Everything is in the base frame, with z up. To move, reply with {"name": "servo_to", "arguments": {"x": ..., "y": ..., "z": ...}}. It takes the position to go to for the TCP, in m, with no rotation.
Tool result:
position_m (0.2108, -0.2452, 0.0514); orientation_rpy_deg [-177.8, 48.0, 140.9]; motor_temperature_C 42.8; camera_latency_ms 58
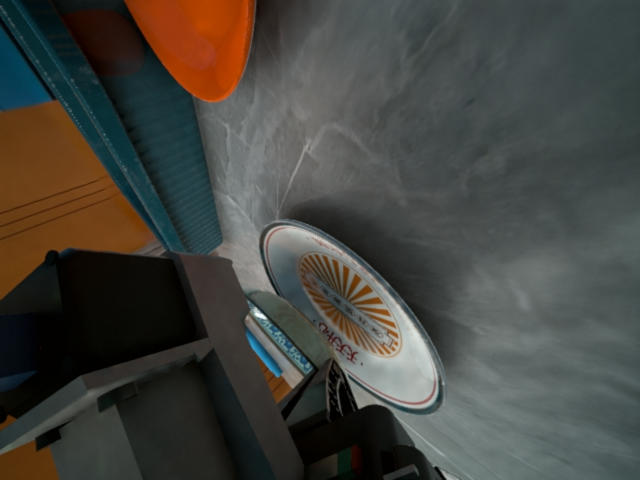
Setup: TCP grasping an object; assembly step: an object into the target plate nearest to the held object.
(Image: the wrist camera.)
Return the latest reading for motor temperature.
42.8 C
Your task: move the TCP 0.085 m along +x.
{"name": "servo_to", "arguments": {"x": 0.2958, "y": -0.2452, "z": 0.0514}}
